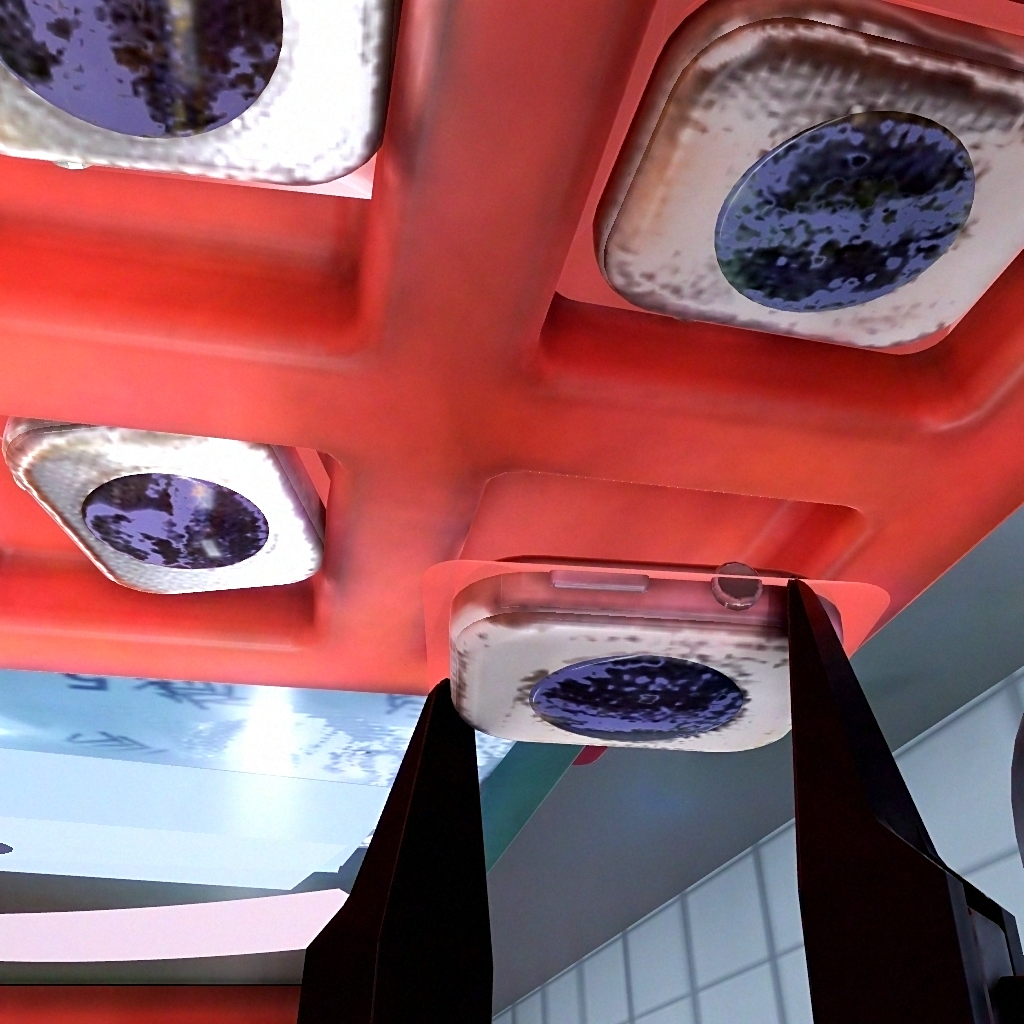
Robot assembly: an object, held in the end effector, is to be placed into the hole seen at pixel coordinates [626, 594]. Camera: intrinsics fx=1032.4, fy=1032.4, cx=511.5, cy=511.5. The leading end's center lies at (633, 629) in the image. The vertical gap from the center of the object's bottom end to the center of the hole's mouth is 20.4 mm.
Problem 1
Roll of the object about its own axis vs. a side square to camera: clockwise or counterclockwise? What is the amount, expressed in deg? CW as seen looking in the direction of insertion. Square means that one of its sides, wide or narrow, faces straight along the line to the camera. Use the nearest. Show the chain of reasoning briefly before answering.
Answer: Across its leading end, its midline runs from (456, 619) to (809, 639)
Square to the camera, that would run from (458, 631) to (814, 627)
So it's rolled about 9° clockwise
Answer: 9° clockwise
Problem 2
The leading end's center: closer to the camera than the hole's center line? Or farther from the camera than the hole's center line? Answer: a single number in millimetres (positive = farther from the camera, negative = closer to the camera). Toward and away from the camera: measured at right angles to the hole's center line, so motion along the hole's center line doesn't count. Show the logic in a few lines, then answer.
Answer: Leading end at (633, 629), hole at (626, 594)
Gap along the axis ≈ 20.4 mm
Pushed straight in, it lands at (619, 497)
Its miss has a component of 97.2 px closer to the camera
Scale that way ≈ 3.45 px/mm
Offset = 97.2 / 3.45 = 28.2 mm
Answer: -28.2
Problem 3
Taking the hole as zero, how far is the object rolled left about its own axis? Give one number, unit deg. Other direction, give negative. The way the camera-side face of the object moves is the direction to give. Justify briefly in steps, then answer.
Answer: Across its leading end, its midline runs from (456, 619) to (809, 639)
Matched to the hole, that would run from (459, 604) to (797, 653)
So it's rolled about 11° left
Answer: 11
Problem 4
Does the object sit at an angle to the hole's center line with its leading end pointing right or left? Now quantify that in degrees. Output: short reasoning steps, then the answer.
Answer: Leading end at (633, 629)
10 mm back along its center line: (634, 702)
If it were straight, that would be at (640, 702)
The difference has a component of 5.9 px left
At about 8.23 px/mm, that's 5.9 / 8.23 = 0.7 mm
Its rear end leans asin(0.7 / 10) = 4° that way, so its leading end points right
Answer: 4° right
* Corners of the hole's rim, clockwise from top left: (486, 468), (885, 512), (724, 682), (418, 660)
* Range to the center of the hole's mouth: 16.8 cm
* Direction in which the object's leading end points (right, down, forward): [0.04, -0.84, 0.55]
